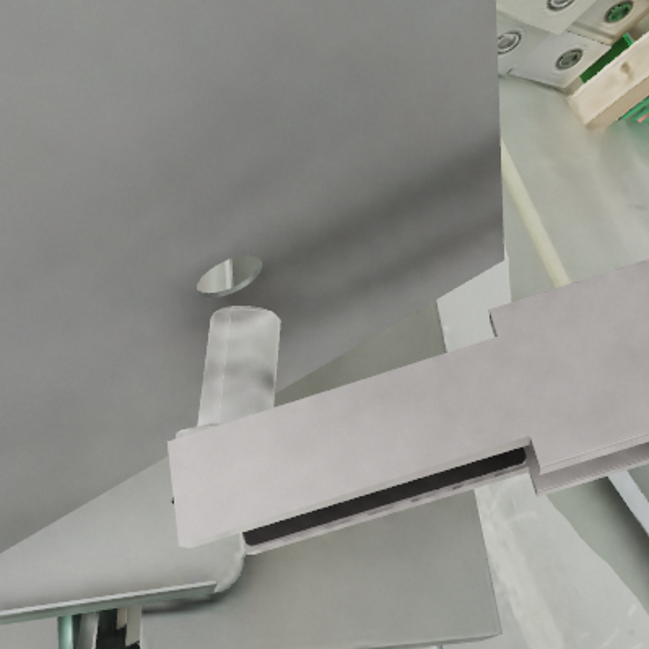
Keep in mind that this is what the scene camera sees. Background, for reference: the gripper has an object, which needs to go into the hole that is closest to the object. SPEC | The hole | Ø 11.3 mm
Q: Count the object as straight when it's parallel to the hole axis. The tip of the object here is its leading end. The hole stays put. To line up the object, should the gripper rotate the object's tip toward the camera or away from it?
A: Rotate the tip 4° away from the camera.
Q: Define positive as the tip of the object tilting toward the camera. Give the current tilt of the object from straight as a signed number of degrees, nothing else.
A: 4
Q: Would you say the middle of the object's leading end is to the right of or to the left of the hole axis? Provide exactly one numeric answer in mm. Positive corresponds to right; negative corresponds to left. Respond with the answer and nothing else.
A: 0
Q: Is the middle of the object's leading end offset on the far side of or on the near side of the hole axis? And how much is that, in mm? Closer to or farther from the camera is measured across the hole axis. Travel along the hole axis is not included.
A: 0 mm
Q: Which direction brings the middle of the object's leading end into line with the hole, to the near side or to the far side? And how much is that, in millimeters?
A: 0 mm
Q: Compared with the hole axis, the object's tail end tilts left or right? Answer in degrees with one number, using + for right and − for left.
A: -29
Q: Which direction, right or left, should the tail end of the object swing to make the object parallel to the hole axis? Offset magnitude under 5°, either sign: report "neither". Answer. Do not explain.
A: right
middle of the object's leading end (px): (246, 316)
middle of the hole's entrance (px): (229, 276)
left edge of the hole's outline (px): (197, 292)
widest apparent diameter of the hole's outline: 71 px
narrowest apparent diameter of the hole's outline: 32 px
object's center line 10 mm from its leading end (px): (240, 377)
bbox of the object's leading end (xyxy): [211, 304, 280, 326]
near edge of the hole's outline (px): (222, 261)
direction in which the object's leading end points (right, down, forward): [-0.01, -0.90, 0.44]
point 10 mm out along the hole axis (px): (253, 325)
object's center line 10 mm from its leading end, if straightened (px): (271, 368)
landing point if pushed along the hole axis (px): (227, 277)
